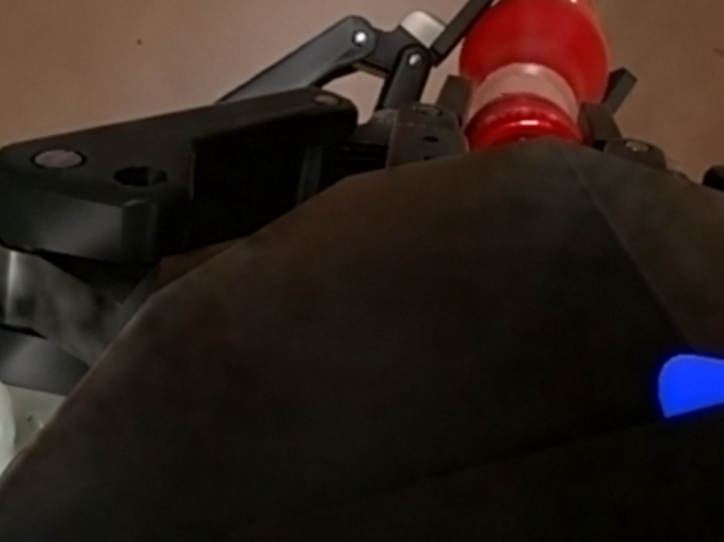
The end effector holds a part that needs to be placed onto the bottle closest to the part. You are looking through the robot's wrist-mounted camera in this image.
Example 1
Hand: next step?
Tilt the part's tail end 5 degrees left and 3 degrees away from the camera, pivoting on its leading end. Shift the part 0.1 cm left. Then guide it straight on.
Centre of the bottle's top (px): [520, 137]
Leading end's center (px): [521, 151]
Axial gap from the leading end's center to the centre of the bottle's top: 0.9 cm
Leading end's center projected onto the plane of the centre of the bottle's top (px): [523, 139]
